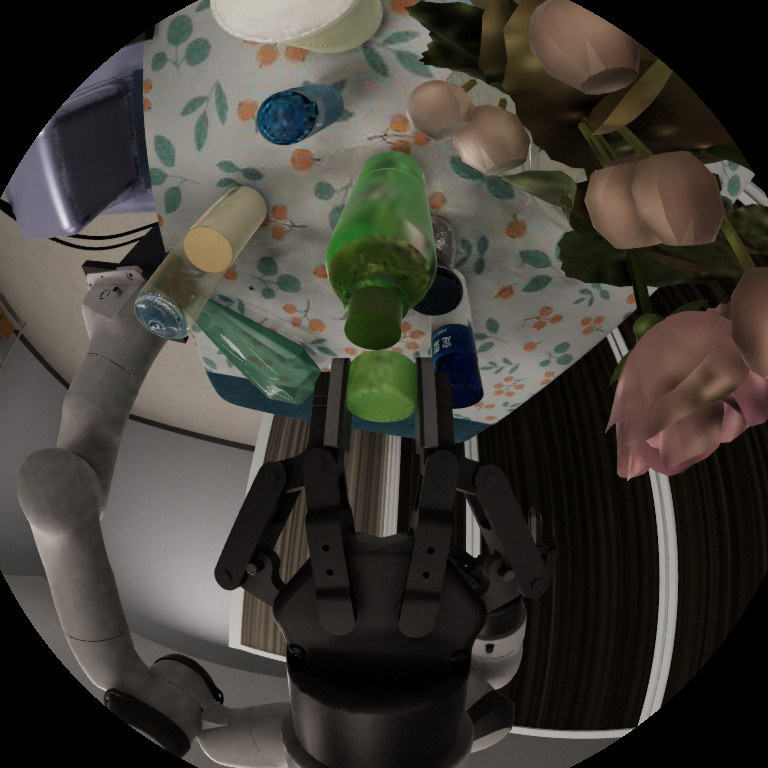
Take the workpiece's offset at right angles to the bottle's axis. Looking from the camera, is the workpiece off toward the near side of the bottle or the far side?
Far side
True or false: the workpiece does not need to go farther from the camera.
True
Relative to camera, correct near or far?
Near
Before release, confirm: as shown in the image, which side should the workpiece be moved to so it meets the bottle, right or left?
Left
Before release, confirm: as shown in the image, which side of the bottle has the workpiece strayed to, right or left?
Right
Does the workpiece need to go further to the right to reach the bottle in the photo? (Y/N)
N
